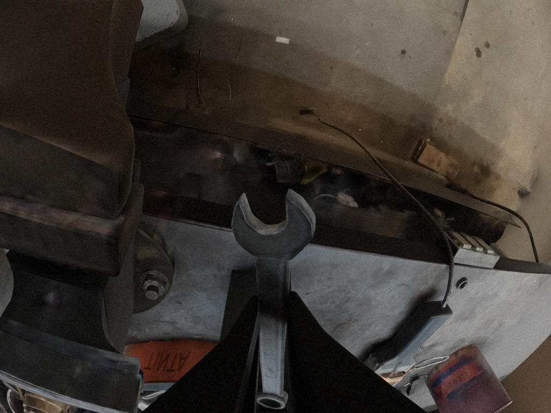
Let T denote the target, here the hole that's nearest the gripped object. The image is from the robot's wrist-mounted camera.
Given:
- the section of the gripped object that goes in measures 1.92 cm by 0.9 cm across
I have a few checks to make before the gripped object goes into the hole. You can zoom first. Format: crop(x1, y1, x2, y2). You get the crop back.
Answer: crop(220, 313, 320, 413)
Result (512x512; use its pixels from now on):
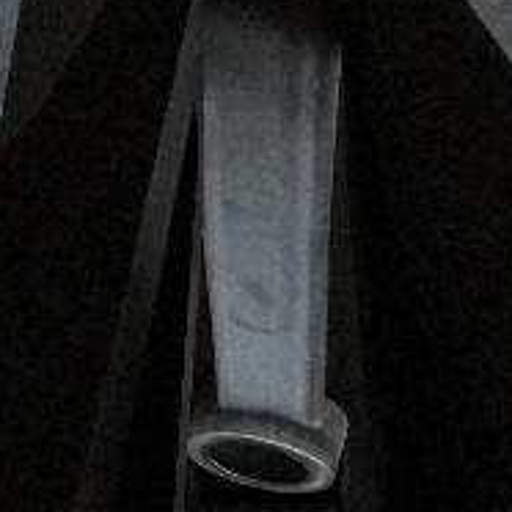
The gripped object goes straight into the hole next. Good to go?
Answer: Not yet. Turn the gripped object 13 deg counterclockwise, as seen from its tail end. Then slide it straight in.
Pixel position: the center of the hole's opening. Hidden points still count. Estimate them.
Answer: (268, 468)
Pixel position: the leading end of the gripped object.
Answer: (266, 460)
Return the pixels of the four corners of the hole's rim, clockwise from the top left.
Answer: (190, 431), (348, 433), (349, 504), (187, 502)
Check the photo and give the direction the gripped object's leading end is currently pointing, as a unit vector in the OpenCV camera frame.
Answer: [-0.01, 0.87, 0.50]
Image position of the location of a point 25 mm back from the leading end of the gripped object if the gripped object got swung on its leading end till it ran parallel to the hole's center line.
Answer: (266, 390)
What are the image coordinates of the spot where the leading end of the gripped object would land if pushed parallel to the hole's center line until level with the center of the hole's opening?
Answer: (266, 469)
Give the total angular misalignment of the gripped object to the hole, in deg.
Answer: 0
